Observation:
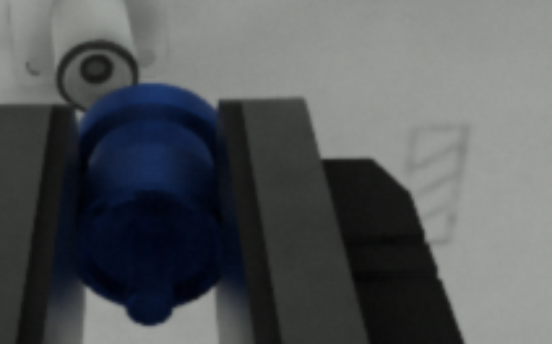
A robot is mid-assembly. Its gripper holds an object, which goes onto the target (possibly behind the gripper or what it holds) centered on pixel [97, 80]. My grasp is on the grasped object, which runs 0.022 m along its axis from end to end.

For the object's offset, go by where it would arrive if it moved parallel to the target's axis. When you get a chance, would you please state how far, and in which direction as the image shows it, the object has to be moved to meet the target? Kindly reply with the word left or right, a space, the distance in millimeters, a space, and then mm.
left 3.9 mm
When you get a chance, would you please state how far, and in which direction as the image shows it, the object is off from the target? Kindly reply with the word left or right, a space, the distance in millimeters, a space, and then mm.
right 3.9 mm
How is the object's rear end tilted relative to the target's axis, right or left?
Left
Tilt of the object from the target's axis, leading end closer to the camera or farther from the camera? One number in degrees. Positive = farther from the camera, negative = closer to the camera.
-1
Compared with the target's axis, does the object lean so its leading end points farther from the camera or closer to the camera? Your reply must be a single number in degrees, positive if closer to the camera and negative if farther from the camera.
+1
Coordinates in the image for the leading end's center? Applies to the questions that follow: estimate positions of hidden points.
[150, 147]
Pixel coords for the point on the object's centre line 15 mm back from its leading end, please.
[152, 251]
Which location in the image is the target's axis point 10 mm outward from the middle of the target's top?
[105, 131]
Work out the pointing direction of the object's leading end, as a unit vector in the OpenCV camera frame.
[0.05, -0.59, 0.81]
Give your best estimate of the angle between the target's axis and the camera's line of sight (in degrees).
29
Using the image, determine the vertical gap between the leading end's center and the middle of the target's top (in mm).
12.9
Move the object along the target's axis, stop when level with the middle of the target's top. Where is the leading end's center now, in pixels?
[137, 79]
